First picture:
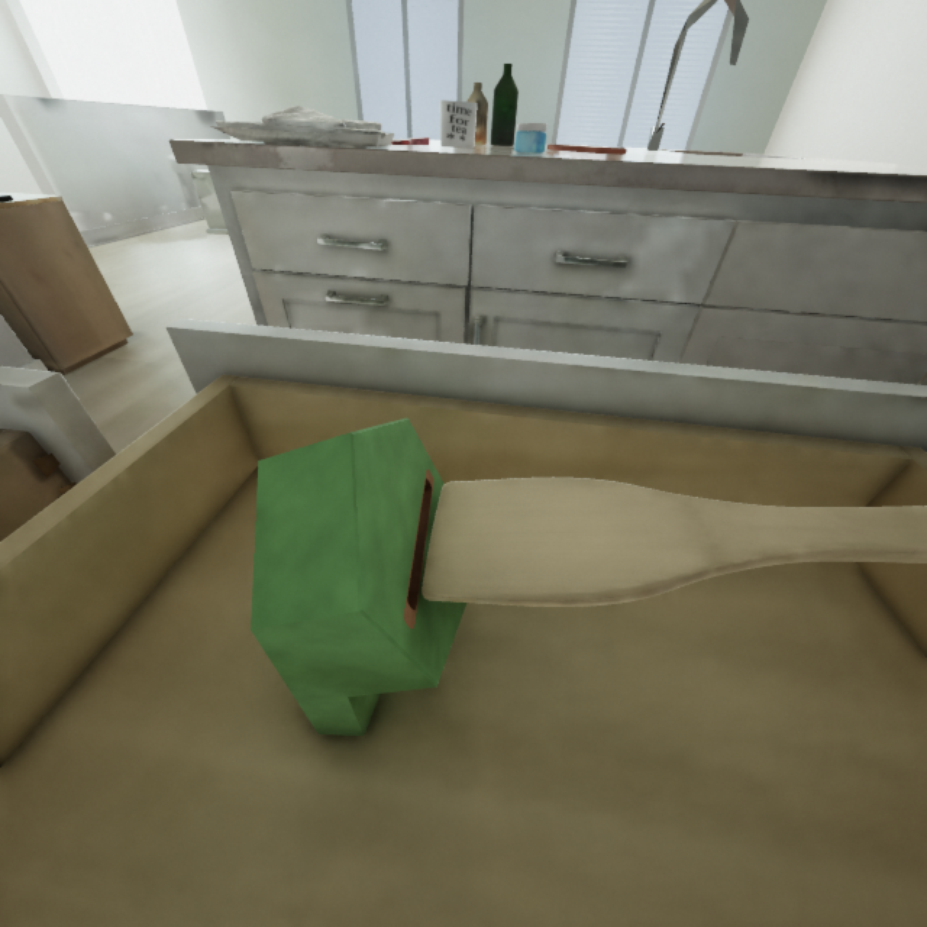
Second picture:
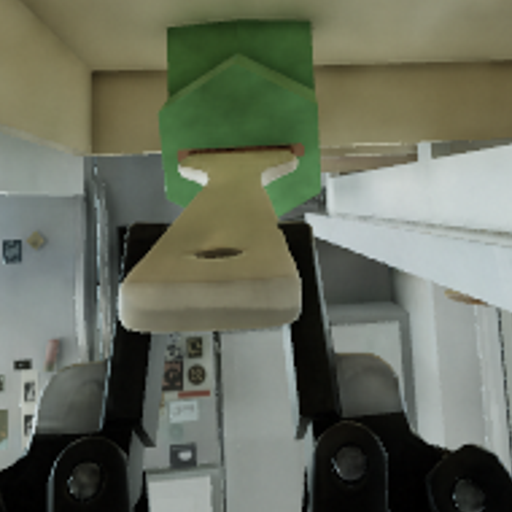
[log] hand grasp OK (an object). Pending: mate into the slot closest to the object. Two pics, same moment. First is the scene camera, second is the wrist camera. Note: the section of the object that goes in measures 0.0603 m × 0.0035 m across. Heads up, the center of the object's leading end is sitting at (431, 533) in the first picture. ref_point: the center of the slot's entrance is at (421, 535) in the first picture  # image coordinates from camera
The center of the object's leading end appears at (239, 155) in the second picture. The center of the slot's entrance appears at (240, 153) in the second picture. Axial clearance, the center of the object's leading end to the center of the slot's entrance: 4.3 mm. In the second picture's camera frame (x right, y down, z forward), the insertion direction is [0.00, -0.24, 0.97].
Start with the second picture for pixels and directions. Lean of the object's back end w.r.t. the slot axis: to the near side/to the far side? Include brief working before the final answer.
Leading end at (239, 155)
50 mm back along its center line: (238, 162)
If it were straight, that would be at (234, 186)
The difference has a component of 23.2 px to the near side
At about 1.81 px/mm, that's 23.2 / 1.81 = 12.8 mm
Its back end leans asin(12.8 / 50) = 15° that way, so its leading end points to the far side
Answer: near side
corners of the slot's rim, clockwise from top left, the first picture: (426, 476), (432, 487), (415, 613), (406, 602)
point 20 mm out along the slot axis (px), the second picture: (238, 164)
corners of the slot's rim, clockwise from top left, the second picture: (187, 150), (293, 145), (294, 156), (188, 161)
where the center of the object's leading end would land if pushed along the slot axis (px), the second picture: (240, 152)
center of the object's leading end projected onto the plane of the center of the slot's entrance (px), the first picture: (422, 535)
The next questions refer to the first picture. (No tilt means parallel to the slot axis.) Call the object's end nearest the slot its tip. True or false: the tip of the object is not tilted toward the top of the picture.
False
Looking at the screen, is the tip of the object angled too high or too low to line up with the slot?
Too high
